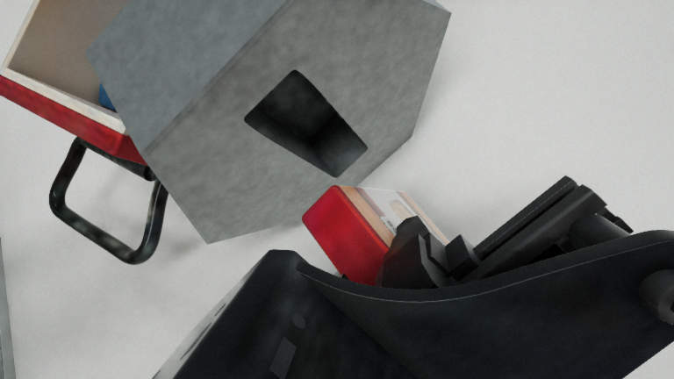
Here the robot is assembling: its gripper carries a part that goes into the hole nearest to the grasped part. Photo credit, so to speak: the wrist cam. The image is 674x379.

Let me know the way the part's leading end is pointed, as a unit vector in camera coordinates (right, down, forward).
[-0.59, -0.73, 0.34]
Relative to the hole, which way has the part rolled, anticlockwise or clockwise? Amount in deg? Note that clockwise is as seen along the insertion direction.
Anticlockwise, 11°
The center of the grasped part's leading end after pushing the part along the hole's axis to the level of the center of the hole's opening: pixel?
(326, 157)
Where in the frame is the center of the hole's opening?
(321, 138)
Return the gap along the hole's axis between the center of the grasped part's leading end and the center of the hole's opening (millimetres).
25.6 mm
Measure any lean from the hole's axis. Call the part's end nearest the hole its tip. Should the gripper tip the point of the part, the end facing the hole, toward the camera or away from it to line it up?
Away from it
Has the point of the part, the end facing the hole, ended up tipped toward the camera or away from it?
Toward the camera
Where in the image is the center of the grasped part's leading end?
(362, 200)
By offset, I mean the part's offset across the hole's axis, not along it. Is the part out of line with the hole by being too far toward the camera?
No
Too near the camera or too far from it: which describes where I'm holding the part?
Too far from it.
